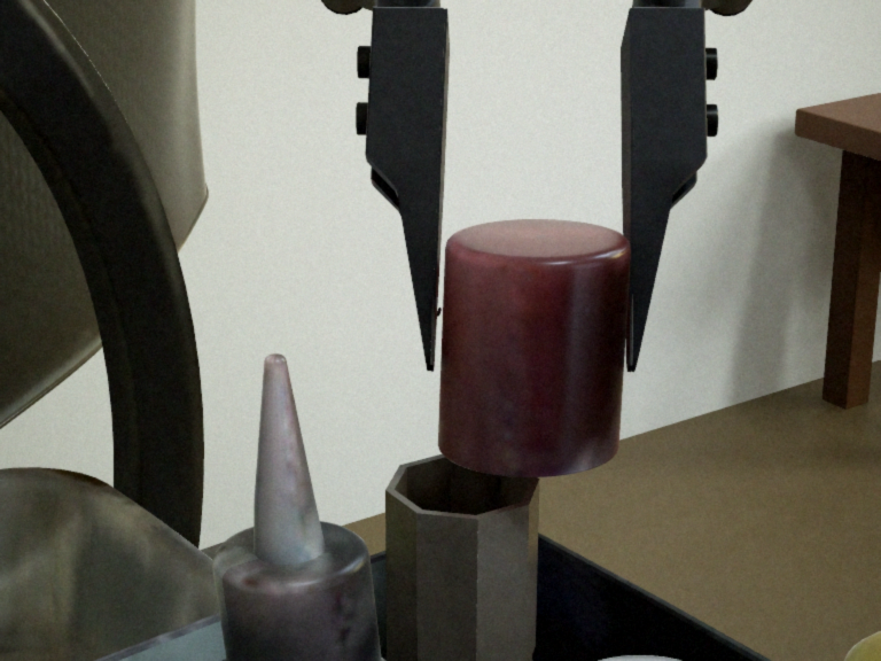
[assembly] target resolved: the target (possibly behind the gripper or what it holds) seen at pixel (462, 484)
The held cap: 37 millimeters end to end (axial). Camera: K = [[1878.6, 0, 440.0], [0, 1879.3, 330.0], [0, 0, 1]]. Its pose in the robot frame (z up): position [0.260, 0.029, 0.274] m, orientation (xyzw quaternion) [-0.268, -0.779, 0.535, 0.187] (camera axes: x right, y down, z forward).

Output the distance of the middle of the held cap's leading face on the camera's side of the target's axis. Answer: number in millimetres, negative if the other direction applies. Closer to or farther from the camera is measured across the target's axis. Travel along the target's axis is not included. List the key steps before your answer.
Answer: Leading end at (528, 446), target at (462, 484)
Gap along the axis ≈ 6.0 mm
Pushed straight on, it lands at (527, 478)
Its miss has a component of 7.0 px away from the camera
Scale that way ≈ 2.52 px/mm
Offset = 7.0 / 2.52 = 2.8 mm
Answer: -2.8
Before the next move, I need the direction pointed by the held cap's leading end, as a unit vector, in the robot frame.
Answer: [0.05, 0.07, -1.00]
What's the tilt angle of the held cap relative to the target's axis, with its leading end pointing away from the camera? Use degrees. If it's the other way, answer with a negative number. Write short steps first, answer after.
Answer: Leading end at (528, 446)
30 mm back along its center line: (531, 276)
If it were straight, that would be at (532, 281)
The difference has a component of 5.2 px away from the camera
At about 2.0 px/mm, that's 5.2 / 2.0 = 2.6 mm
Its top leans asin(2.6 / 30) = 5° that way, so its leading end points toward the camera
Answer: -5
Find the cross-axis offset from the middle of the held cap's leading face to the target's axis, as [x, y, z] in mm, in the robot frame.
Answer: [10.3, -5.0, 0.0]
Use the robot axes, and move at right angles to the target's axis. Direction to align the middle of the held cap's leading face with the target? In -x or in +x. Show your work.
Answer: Move right ≈ -11.1 mm, along [-0.76, 0.64, 0.00]
Move away from the camera ≈ -2.8 mm, along [-0.64, -0.76, 0.00]
x: -11.1 × -0.76 + -2.8 × -0.64 = 10.2 mm
Answer: +x
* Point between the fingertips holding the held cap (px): (533, 368)
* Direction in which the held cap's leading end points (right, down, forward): [-0.01, 0.96, 0.27]
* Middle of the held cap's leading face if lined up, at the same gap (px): (463, 452)
